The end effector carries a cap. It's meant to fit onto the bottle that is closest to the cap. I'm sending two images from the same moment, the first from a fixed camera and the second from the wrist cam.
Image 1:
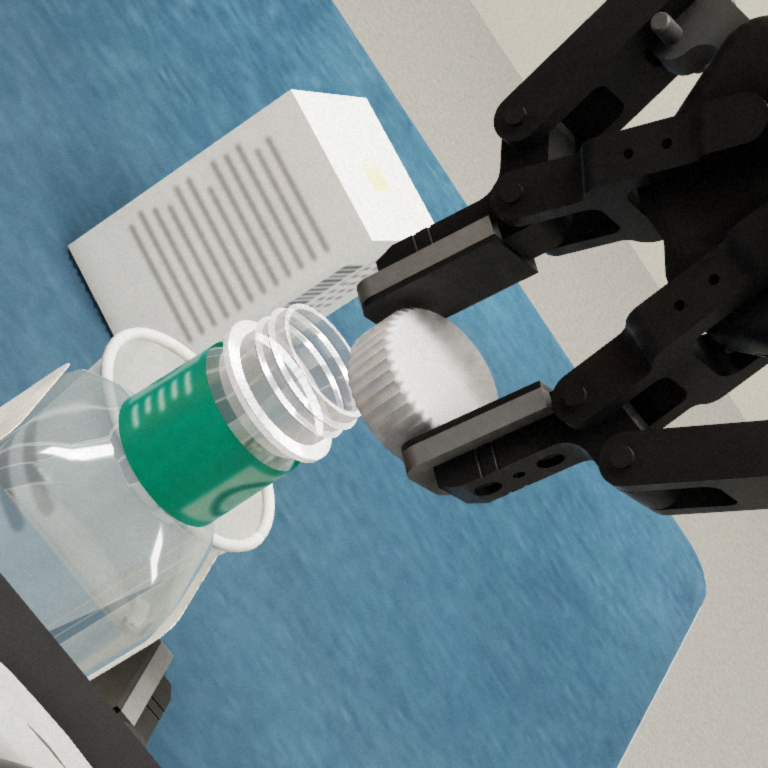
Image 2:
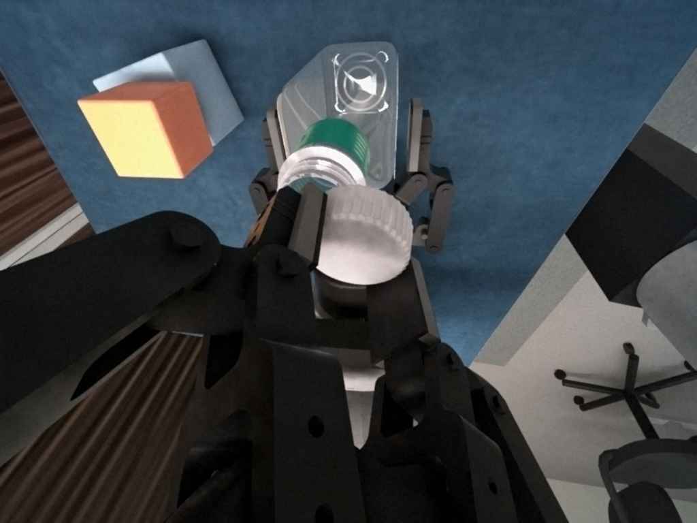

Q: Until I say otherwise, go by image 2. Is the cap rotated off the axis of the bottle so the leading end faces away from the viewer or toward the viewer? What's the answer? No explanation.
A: toward
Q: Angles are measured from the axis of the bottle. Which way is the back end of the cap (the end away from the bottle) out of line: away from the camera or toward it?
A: Away from the camera
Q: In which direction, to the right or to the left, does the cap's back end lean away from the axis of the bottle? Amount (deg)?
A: 1° left
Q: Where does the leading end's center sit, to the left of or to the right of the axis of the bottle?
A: right
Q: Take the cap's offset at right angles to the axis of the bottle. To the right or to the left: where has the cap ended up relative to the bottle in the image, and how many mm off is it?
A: To the right, 17.4 mm
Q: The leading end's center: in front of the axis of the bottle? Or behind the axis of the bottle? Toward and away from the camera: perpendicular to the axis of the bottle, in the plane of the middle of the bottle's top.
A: in front
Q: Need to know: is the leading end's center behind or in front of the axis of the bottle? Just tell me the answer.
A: in front
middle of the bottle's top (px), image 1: (327, 359)
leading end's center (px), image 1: (405, 401)
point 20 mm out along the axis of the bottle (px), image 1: (394, 316)
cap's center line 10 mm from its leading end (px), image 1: (434, 381)
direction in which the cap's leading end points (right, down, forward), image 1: [-0.68, 0.47, 0.56]
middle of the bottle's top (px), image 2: (315, 209)
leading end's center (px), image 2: (360, 225)
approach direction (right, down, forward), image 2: [0.12, -0.67, 0.73]
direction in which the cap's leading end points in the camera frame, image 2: [0.18, -0.79, 0.59]
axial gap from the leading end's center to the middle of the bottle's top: 9.4 mm
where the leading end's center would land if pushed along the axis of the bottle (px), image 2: (362, 210)
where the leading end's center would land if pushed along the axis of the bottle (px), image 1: (373, 421)
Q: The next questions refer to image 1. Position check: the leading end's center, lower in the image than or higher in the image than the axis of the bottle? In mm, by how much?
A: 17.8 mm lower
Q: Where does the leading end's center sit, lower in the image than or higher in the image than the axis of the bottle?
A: lower
